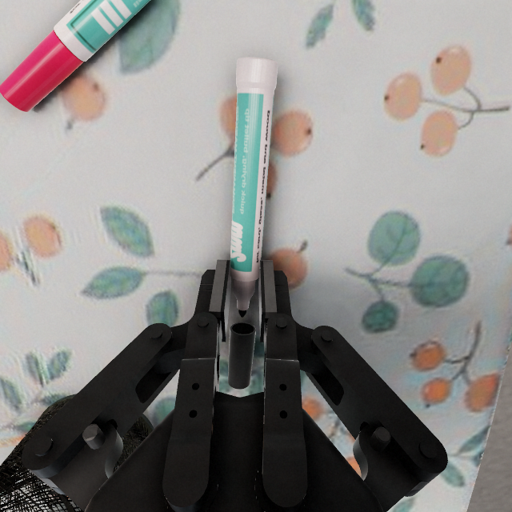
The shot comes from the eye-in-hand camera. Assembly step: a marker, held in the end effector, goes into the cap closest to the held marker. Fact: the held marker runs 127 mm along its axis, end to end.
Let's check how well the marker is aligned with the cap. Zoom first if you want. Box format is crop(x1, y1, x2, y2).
crop(200, 260, 300, 360)
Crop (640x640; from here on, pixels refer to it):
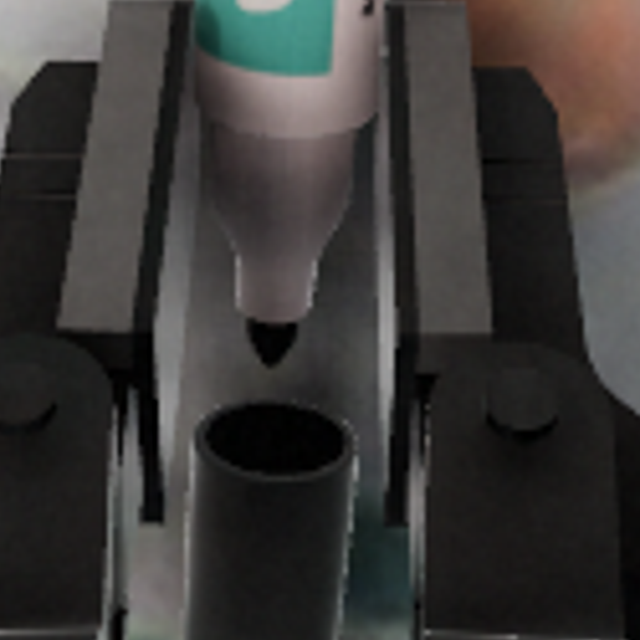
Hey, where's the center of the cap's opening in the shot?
(275, 438)
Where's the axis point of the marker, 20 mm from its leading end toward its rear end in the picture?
(282, 163)
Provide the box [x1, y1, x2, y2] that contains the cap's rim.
[205, 403, 344, 475]
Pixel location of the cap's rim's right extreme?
(346, 443)
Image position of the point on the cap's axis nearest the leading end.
(282, 351)
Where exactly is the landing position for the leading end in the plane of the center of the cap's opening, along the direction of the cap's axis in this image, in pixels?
(264, 449)
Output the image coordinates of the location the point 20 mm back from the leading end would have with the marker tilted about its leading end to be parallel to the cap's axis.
(285, 154)
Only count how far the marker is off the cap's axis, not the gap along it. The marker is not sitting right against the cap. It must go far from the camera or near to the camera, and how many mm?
Far from the camera, by 2.2 mm.
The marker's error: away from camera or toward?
Toward the camera.
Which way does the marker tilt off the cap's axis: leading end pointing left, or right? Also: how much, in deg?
1° right
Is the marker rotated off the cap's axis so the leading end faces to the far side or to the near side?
Far side
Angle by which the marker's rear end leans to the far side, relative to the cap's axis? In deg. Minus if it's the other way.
-5
